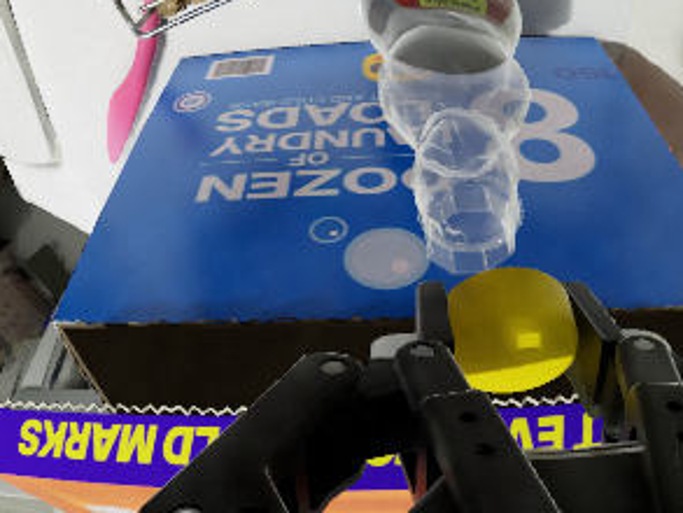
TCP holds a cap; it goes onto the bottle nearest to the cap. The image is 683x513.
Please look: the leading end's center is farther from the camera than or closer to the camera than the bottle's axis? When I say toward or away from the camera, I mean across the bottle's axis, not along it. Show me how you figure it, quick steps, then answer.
Leading end at (504, 311), bottle at (471, 243)
Gap along the axis ≈ 37.2 mm
Pushed straight on, it lands at (489, 220)
Its miss has a component of 19.8 px closer to the camera
Scale that way ≈ 2.33 px/mm
Offset = 19.8 / 2.33 = 8.5 mm
=> Closer

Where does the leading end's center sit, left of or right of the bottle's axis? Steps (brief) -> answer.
Leading end at (504, 311), bottle at (471, 243)
Gap along the axis ≈ 37.2 mm
Pushed straight on, it lands at (489, 220)
Its miss has a component of 21.3 px right
Scale that way ≈ 3.16 px/mm
Offset = 21.3 / 3.16 = 6.7 mm
=> Right

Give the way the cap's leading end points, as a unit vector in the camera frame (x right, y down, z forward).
[0.01, -0.68, 0.73]

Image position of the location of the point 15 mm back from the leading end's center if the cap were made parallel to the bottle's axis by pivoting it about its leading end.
(512, 357)

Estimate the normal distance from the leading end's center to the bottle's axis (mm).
10.8 mm
